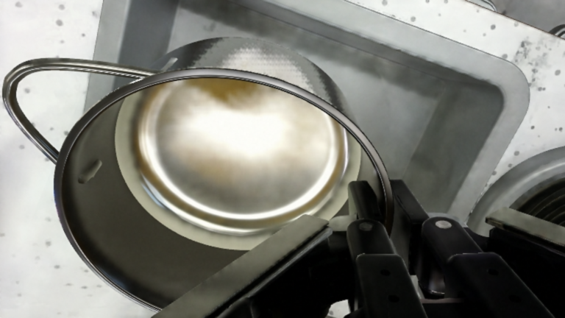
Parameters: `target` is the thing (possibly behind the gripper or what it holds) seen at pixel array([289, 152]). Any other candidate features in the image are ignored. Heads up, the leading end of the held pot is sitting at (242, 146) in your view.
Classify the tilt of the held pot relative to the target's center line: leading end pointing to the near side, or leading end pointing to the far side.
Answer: near side

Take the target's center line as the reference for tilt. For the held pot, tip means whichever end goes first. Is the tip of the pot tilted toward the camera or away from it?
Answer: toward

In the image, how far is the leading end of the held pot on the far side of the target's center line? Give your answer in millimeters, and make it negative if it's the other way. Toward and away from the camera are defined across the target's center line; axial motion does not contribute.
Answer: -14.5

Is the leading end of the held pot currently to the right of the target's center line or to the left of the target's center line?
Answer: left
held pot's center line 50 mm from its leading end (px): (230, 209)
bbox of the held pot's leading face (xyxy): [140, 48, 343, 221]
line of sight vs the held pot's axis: 32 degrees
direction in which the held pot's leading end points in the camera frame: [0.02, -0.55, 0.84]
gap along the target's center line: 39.7 mm
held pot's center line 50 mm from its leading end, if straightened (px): (230, 186)
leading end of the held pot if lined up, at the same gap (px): (291, 177)
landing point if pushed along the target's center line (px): (248, 125)
